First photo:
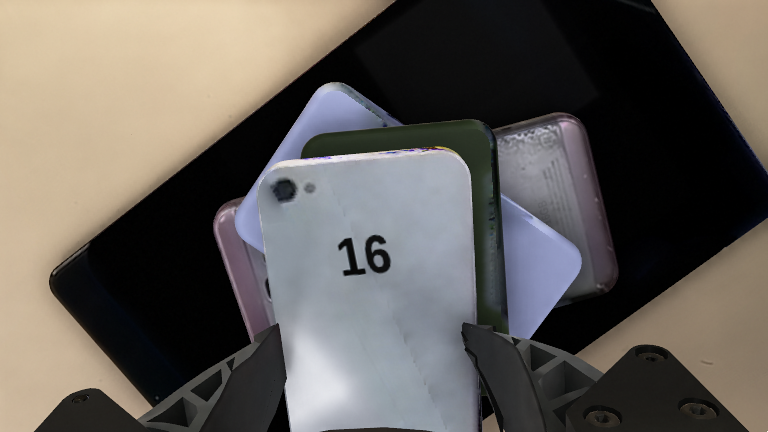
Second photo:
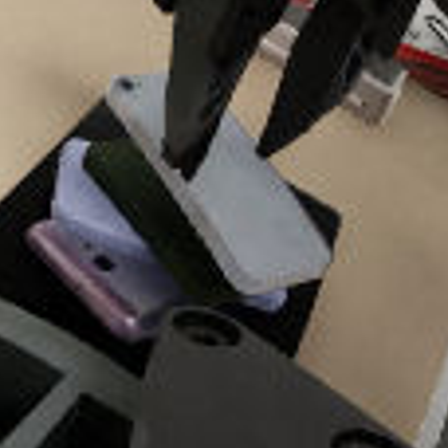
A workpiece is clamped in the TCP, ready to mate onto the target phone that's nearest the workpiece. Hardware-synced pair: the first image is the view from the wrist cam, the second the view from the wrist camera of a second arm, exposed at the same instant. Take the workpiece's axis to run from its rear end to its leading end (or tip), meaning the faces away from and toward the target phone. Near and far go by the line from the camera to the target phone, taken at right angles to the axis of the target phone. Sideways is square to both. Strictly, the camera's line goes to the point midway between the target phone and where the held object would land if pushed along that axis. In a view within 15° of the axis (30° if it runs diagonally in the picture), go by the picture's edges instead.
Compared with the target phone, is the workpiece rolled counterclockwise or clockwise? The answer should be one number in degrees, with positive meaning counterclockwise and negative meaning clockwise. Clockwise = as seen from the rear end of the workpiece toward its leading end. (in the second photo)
0
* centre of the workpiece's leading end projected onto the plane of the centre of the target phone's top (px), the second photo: (192, 226)
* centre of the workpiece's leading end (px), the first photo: (378, 334)
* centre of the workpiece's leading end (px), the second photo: (215, 179)
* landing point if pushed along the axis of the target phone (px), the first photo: (377, 311)
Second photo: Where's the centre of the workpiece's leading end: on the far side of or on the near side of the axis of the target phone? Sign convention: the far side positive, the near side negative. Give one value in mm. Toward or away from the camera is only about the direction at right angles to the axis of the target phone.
-17.4
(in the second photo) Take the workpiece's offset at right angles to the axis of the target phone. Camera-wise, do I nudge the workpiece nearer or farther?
farther
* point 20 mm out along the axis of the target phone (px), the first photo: (413, 285)
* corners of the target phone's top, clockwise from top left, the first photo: (297, 136), (495, 118), (513, 394), (328, 412)
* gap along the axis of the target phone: 23.0 mm
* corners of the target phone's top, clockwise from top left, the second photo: (81, 141), (179, 132), (304, 268), (206, 290)
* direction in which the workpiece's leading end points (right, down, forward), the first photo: [-0.02, -0.27, 0.96]
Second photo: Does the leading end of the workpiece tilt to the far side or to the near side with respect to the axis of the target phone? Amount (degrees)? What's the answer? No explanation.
far side, 5 deg
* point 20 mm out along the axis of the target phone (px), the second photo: (212, 163)
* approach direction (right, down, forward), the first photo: [-0.02, -0.15, 0.99]
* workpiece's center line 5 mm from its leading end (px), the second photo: (220, 169)
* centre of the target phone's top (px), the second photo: (193, 203)
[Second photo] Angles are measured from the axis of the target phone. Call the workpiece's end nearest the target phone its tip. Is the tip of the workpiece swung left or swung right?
It's swung left.
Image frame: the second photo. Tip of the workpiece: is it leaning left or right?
Left.
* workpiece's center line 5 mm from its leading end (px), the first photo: (378, 341)
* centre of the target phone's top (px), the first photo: (409, 270)
